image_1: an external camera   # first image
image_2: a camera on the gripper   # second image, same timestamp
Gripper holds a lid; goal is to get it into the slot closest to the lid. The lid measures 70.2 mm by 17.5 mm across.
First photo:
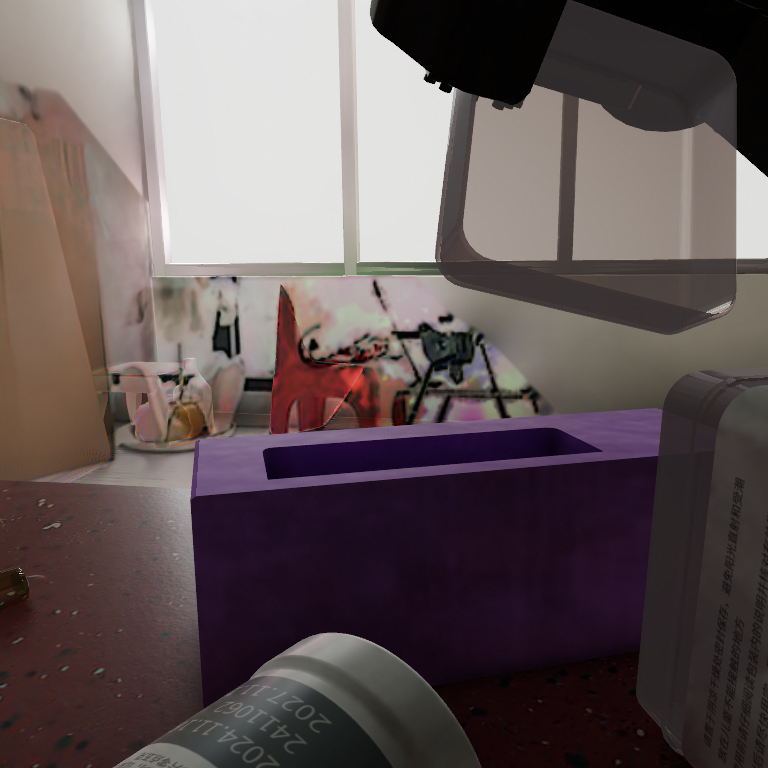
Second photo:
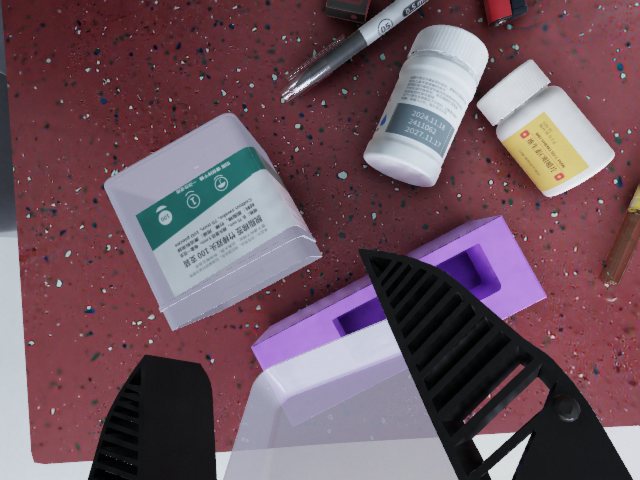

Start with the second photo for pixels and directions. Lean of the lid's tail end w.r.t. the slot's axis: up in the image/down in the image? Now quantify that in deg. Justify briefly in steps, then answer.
Leading end at (344, 356)
30 mm back along its center line: (342, 424)
If it were straight, that would be at (344, 384)
The difference has a component of 44.4 px down in the image
At about 3.33 px/mm, that's 44.4 / 3.33 = 13.3 mm
Its tail end leans asin(13.3 / 30) = 26° that way, so its leading end points up in the image
Answer: Down, 26°
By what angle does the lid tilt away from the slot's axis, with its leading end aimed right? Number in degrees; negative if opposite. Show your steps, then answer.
Leading end at (344, 356)
30 mm back along its center line: (342, 424)
If it were straight, that would be at (344, 384)
The difference has a component of 2.4 px left
At about 3.31 px/mm, that's 2.4 / 3.31 = 0.7 mm
Its tail end leans asin(0.7 / 30) = 1° that way, so its leading end points right
Answer: +1
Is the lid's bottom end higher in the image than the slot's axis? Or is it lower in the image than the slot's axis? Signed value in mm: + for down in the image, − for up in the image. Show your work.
Leading end at (344, 356), slot at (416, 304)
Gap along the axis ≈ 32.9 mm
Pushed straight in, it lands at (344, 335)
Its miss has a component of 32.2 px down in the image
Scale that way ≈ 2.18 px/mm
Offset = 32.2 / 2.18 = 14.8 mm
Answer: +14.8
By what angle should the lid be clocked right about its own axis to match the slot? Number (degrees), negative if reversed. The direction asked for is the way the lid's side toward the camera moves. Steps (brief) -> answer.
Across its leading end, its midline runs from (275, 383) to (422, 325)
Matched to the slot, that would run from (275, 382) to (423, 326)
So it's rolled about 0°
Answer: 0
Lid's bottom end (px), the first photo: (582, 303)
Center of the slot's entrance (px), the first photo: (429, 449)
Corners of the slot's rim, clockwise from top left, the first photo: (260, 448), (555, 426), (603, 451), (267, 479)
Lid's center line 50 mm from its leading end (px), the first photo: (593, 116)
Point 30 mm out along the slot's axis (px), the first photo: (430, 320)
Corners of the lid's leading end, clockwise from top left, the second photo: (263, 368), (412, 307), (432, 342), (287, 397)
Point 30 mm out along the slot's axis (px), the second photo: (431, 316)
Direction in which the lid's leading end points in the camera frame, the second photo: [0.08, -0.43, 0.90]
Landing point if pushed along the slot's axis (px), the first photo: (575, 441)
